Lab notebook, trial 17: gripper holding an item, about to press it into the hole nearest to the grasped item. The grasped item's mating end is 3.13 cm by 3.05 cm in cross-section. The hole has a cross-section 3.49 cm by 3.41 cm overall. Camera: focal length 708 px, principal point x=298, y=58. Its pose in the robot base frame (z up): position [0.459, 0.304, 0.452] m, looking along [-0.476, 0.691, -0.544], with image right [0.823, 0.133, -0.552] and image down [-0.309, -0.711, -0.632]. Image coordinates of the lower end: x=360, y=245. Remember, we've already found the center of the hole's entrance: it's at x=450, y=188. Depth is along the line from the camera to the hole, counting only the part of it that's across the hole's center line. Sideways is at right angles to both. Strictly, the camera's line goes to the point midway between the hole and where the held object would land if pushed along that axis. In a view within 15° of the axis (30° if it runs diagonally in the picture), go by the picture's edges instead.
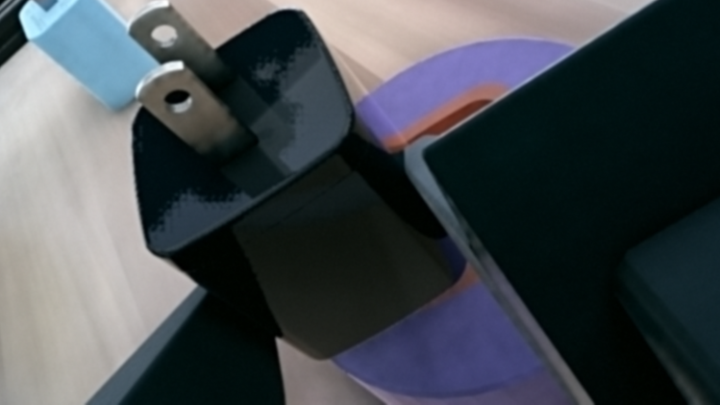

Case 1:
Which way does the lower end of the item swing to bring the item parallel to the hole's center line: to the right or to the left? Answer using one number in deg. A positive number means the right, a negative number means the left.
0

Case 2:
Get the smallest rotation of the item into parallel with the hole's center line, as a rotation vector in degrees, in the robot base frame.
[-5, -4, 0]

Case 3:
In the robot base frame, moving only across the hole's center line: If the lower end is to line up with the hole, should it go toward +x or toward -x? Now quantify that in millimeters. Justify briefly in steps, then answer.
Move to the right ≈ 18.4 mm, along [0.80, 0.60, 0.00]
Move away from the viewer ≈ 11.7 mm, along [-0.60, 0.80, 0.00]
x: 18.4 × 0.8 + 11.7 × -0.6 = 7.7 mm
=> 7.7 mm +x

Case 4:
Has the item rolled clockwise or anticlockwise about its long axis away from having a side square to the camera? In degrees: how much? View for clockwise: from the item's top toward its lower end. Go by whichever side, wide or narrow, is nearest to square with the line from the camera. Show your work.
Across its lower end, its midline runs from x=281, y=293 to x=442, y=195
Square to the camera, that would run from x=294, y=319 to x=424, y=174
So it's rolled about 20° clockwise
=> 20° clockwise

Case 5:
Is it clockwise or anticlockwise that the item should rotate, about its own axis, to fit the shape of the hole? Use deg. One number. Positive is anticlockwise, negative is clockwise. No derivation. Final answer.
-1

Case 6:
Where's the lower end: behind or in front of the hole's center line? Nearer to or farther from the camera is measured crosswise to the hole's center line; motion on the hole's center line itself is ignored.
in front

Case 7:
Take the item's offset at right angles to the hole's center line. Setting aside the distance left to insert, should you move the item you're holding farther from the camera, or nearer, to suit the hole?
Farther

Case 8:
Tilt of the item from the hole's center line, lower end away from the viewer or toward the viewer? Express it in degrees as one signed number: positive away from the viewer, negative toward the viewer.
6

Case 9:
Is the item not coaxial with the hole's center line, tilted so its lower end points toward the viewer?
no

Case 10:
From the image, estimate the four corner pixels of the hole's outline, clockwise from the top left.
x=352, y=176, x=491, y=86, x=576, y=203, x=401, y=306

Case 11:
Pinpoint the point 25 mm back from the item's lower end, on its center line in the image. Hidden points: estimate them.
x=280, y=169

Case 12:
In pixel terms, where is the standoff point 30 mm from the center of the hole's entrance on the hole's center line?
x=372, y=92

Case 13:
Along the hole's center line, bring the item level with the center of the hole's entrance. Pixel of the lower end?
x=411, y=294
